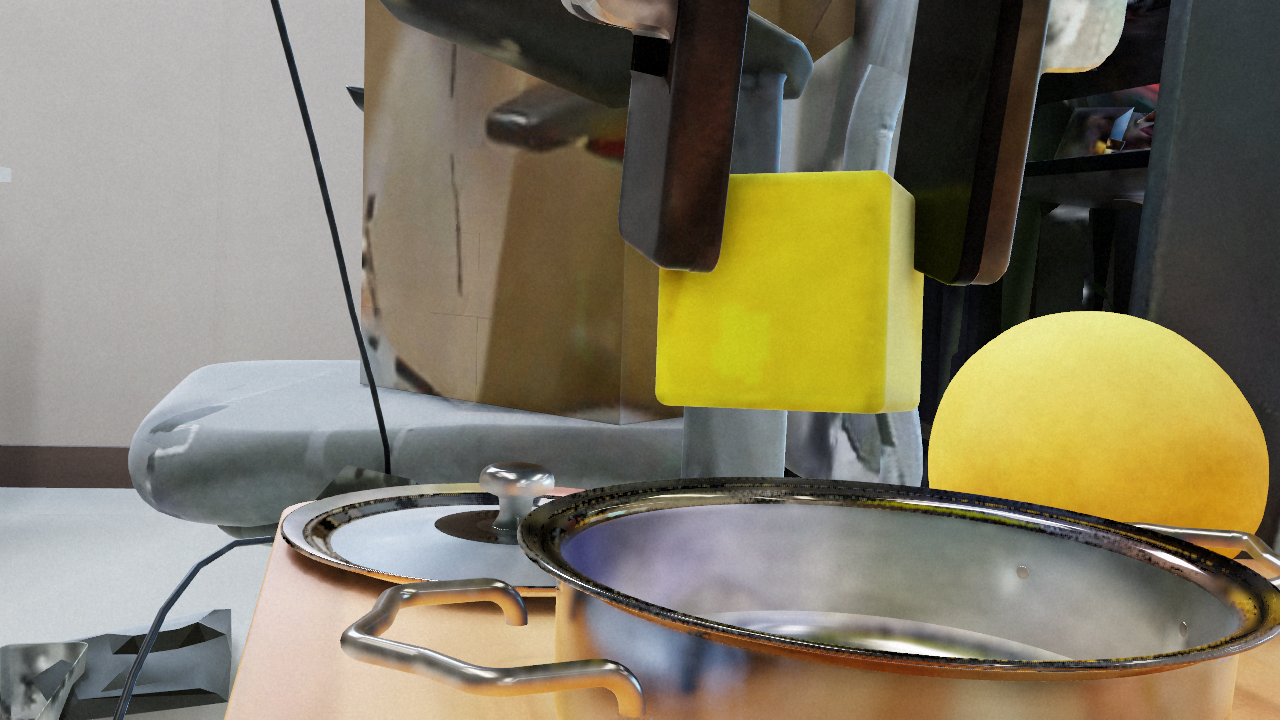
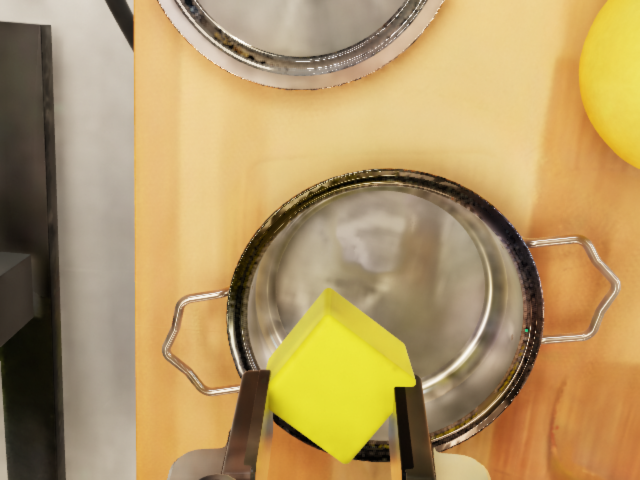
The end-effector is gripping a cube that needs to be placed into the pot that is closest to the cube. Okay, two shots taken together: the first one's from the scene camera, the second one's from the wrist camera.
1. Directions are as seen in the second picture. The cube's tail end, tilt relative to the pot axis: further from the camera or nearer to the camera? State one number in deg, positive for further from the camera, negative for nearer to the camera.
-6

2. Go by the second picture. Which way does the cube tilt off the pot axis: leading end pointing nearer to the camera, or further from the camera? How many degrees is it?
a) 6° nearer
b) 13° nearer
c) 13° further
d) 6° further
d
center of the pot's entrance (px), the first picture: (884, 545)
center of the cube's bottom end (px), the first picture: (792, 408)
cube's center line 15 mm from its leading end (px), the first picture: (796, 295)
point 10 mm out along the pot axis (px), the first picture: (889, 473)
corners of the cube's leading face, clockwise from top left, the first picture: (651, 405), (721, 403), (921, 411), (882, 414)
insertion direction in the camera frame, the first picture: [-0.06, 0.99, 0.09]
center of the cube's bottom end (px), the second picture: (336, 352)
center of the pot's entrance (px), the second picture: (384, 325)
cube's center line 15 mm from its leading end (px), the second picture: (336, 371)
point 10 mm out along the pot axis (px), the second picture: (386, 338)
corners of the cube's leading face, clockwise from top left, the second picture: (327, 284), (407, 344), (344, 418), (266, 360)
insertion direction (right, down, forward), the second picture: [0.02, -0.28, 0.96]
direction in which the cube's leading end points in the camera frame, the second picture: [0.02, -0.18, 0.98]
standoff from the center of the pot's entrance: 0.019 m
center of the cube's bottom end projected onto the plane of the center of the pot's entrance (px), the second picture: (336, 326)
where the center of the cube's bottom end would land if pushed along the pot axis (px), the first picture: (783, 546)

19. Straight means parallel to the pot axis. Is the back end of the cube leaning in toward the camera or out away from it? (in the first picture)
away

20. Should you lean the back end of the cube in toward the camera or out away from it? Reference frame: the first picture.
toward
